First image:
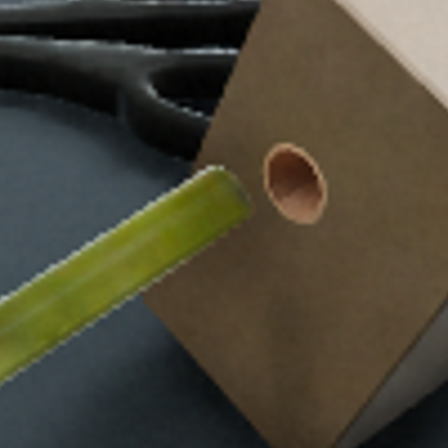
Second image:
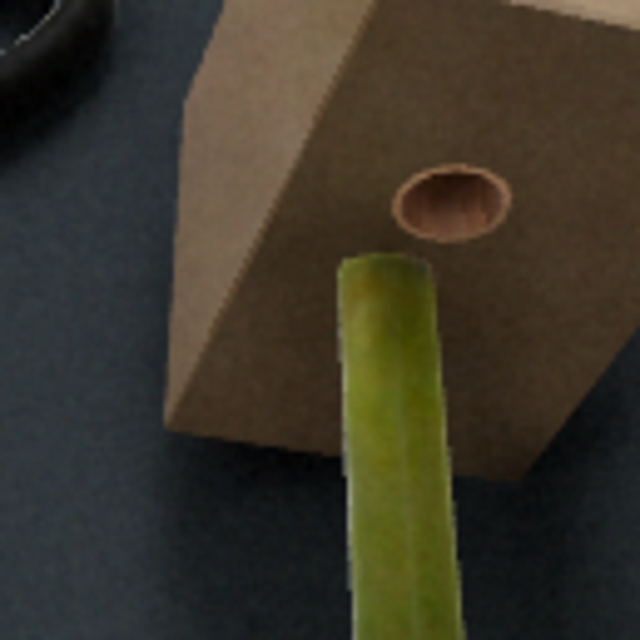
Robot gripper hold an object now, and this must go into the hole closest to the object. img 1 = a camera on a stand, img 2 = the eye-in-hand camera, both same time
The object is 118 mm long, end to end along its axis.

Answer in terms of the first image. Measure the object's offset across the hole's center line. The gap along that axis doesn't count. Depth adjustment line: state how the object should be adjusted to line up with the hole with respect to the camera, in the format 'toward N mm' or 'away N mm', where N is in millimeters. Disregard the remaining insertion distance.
toward 5.4 mm
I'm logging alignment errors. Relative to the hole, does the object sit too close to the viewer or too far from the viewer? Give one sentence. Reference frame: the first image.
It sits too far from the viewer.
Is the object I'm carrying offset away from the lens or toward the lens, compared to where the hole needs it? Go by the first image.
It's offset away from the lens.
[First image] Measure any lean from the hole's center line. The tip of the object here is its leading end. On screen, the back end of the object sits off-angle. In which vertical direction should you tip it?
Up
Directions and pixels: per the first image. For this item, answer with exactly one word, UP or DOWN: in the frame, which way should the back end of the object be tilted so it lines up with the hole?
UP
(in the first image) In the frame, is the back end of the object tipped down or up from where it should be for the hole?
down
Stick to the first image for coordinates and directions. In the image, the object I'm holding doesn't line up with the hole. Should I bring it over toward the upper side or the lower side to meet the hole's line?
lower
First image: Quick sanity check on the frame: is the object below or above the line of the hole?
Above
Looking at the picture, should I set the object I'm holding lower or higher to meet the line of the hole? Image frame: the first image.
lower
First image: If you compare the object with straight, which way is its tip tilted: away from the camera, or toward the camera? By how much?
Toward the camera, 6 degrees
